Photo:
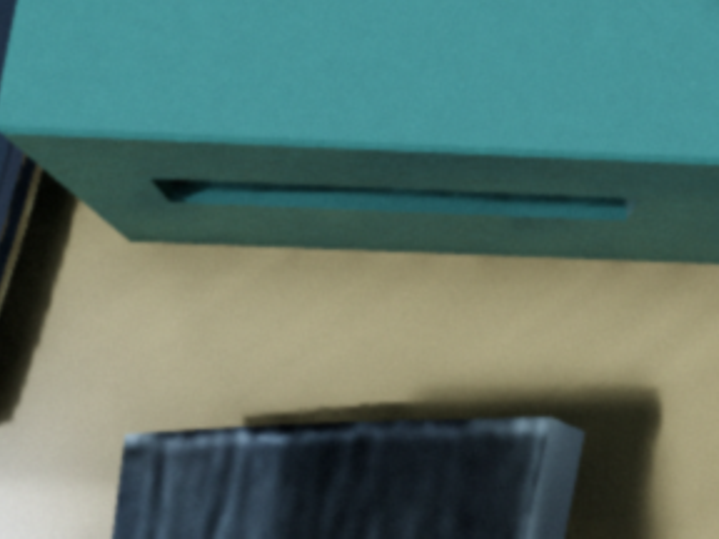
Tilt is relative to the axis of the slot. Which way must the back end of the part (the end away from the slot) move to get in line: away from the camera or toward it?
Away from the camera

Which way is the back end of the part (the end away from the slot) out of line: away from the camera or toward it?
Toward it

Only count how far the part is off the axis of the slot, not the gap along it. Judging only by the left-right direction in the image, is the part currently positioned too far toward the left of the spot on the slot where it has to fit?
Yes

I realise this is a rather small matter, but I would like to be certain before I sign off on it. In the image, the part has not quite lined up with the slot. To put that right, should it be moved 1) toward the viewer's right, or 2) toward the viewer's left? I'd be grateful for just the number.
1

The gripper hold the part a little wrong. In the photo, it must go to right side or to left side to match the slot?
Right side
